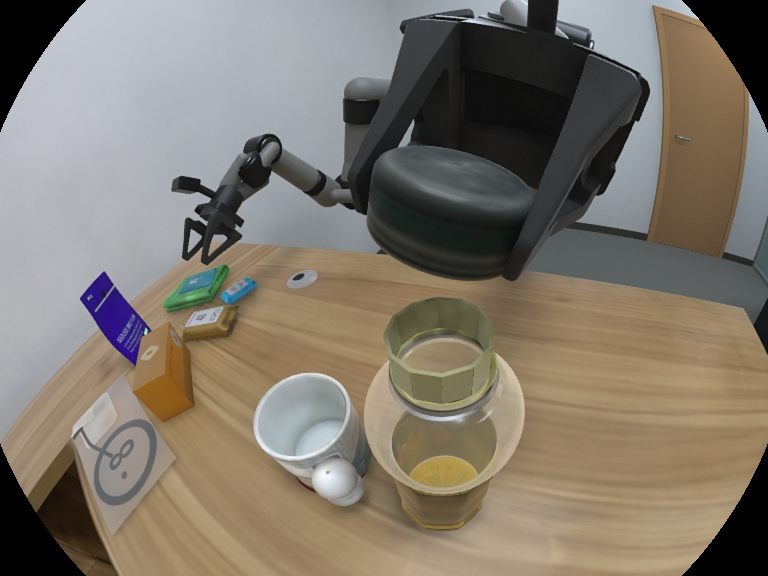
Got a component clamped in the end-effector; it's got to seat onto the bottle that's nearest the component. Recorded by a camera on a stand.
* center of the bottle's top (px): [439, 331]
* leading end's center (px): [444, 230]
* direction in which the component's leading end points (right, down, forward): [-0.11, 0.72, 0.68]
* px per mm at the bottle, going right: 3.2
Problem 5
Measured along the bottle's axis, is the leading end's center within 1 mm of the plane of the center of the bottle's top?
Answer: no
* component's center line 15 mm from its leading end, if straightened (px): [439, 175]
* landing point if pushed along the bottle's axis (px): [449, 318]
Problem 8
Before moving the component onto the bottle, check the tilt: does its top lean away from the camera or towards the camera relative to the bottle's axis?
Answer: towards
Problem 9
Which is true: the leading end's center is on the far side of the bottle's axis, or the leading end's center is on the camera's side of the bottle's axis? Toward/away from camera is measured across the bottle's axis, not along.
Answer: far side
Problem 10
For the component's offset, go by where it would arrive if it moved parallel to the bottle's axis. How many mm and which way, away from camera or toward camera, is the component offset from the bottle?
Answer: 5.7 mm away from the camera.
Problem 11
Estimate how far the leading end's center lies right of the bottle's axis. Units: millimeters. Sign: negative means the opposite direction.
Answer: 3.4
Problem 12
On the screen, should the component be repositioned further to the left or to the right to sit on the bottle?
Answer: It should be repositioned further to the left.
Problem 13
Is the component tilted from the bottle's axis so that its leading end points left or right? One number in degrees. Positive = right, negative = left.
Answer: -17
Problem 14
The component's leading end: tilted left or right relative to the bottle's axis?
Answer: left
